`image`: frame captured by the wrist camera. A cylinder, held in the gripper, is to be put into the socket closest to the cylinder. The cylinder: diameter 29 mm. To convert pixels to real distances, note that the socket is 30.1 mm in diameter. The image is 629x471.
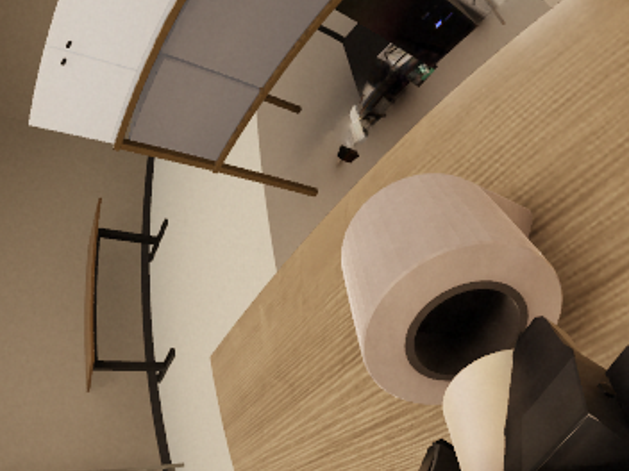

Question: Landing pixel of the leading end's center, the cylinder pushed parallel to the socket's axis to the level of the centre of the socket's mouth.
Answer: (471, 340)

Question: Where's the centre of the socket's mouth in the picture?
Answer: (468, 335)

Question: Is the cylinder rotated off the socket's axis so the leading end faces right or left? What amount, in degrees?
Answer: Right, 3.3 degrees

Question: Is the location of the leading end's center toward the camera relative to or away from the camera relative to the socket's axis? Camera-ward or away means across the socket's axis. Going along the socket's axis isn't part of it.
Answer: Away

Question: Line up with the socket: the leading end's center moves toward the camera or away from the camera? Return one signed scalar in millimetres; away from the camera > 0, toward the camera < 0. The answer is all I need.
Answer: -2.4

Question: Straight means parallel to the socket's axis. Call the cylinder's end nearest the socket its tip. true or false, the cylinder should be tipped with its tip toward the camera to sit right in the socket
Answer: true

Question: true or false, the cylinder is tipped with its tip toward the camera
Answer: false

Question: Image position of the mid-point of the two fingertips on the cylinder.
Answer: (518, 418)

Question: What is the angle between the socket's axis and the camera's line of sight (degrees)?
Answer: 47.4 degrees

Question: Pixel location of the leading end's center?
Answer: (501, 394)

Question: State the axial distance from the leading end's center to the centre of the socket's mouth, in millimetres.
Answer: 19.9 mm

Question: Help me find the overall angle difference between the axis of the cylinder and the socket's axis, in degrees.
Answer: 7.2 degrees
